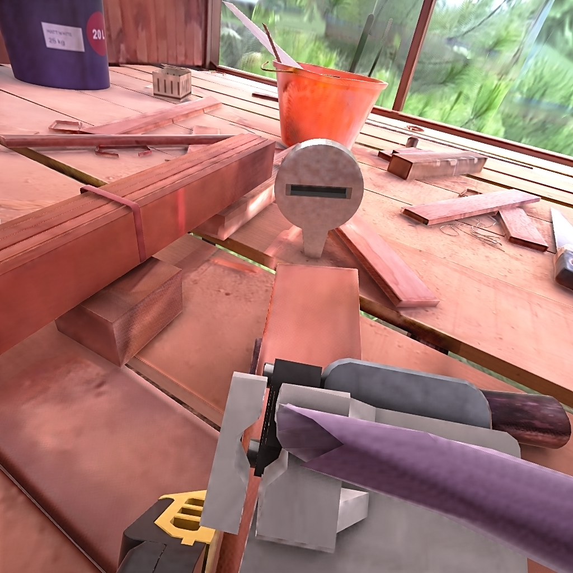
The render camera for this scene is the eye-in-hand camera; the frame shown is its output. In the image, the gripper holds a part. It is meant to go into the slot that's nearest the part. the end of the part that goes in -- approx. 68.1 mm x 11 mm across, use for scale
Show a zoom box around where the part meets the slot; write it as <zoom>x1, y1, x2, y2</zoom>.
<zoom>170, 110, 430, 370</zoom>
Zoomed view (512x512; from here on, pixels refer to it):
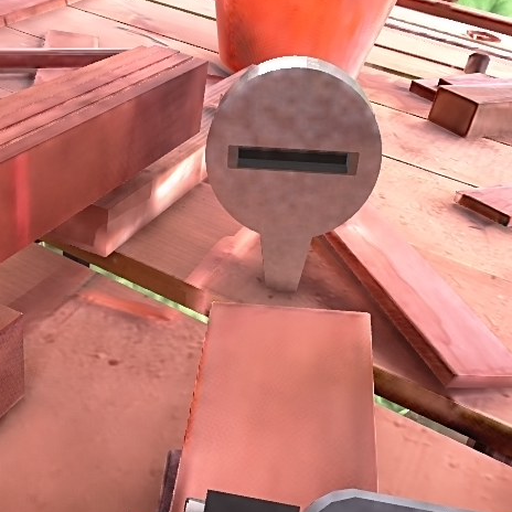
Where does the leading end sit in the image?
(289, 315)
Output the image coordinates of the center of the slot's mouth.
(292, 160)
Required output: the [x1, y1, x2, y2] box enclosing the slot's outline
[236, 147, 350, 173]
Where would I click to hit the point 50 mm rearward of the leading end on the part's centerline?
(286, 396)
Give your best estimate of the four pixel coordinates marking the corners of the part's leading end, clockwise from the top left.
(212, 299), (370, 311), (366, 331), (211, 319)
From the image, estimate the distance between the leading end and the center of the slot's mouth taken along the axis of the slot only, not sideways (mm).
162.6 mm
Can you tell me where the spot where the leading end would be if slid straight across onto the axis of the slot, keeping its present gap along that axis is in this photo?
(289, 295)
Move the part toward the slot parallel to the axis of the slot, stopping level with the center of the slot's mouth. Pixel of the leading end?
(292, 175)
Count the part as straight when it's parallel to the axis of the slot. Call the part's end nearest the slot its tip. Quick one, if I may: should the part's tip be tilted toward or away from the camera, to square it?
Away
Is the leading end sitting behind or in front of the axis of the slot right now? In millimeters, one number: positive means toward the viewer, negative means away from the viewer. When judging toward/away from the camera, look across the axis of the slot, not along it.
-10.0
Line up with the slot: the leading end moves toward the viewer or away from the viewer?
Toward
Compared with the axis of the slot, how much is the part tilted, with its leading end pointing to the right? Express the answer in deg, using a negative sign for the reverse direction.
1
